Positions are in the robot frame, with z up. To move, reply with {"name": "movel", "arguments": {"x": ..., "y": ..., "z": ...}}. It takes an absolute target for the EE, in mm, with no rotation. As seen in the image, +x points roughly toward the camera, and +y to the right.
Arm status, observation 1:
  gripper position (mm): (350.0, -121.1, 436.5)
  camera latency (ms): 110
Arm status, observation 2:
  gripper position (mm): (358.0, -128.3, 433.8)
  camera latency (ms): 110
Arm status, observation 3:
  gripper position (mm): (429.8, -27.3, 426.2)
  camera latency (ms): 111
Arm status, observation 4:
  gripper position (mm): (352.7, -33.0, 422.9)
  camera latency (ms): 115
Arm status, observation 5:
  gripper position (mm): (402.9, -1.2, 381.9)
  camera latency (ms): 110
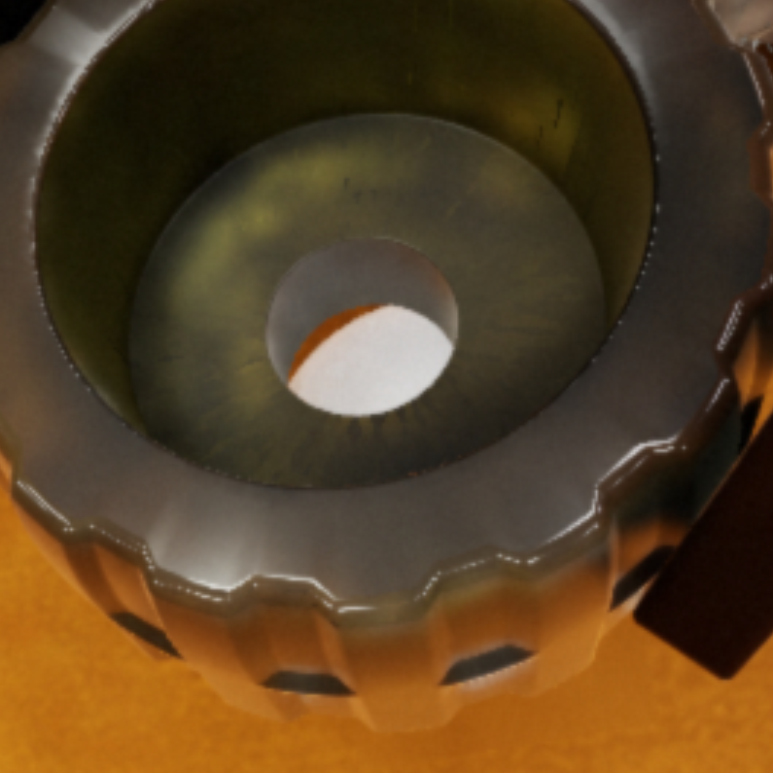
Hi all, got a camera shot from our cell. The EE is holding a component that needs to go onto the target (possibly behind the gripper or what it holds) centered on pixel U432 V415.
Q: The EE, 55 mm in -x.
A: {"name": "movel", "arguments": {"x": 347.9, "y": -1.2, "z": 381.9}}
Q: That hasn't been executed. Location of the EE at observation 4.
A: (352.7, -33.0, 422.9)
